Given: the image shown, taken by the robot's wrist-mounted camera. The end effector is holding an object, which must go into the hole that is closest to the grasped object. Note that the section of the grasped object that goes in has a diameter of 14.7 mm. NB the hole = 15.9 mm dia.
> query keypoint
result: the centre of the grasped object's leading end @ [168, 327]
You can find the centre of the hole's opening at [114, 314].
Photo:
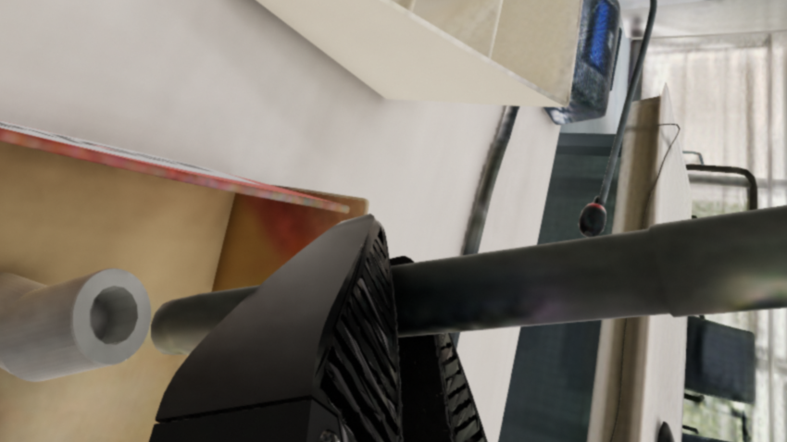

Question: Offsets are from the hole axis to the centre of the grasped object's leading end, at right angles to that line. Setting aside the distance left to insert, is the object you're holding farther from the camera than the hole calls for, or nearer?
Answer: Nearer
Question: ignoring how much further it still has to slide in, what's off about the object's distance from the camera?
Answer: it's too close
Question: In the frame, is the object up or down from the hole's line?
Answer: It's down from the line in the frame.
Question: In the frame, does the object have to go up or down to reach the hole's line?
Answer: It has to go up in the frame.
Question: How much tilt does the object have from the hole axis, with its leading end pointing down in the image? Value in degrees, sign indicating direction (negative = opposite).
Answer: -5
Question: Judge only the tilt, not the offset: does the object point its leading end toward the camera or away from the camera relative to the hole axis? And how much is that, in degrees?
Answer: Away, 4 deg
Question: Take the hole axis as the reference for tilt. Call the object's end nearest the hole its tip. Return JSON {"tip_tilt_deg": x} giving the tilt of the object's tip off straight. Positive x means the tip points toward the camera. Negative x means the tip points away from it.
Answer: {"tip_tilt_deg": -4}
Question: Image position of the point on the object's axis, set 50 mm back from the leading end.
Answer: [325, 309]
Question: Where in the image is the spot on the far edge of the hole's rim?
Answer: [137, 309]
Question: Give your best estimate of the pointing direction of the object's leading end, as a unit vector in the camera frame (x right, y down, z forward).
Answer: [-0.89, 0.24, 0.39]
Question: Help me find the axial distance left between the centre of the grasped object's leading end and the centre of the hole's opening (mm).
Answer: 19.6 mm
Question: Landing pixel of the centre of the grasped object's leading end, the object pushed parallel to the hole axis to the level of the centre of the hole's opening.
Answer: [113, 340]
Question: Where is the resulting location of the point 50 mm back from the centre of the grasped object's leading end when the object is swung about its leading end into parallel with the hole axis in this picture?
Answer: [331, 287]
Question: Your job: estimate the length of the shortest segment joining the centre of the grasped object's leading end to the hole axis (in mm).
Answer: 6.8 mm
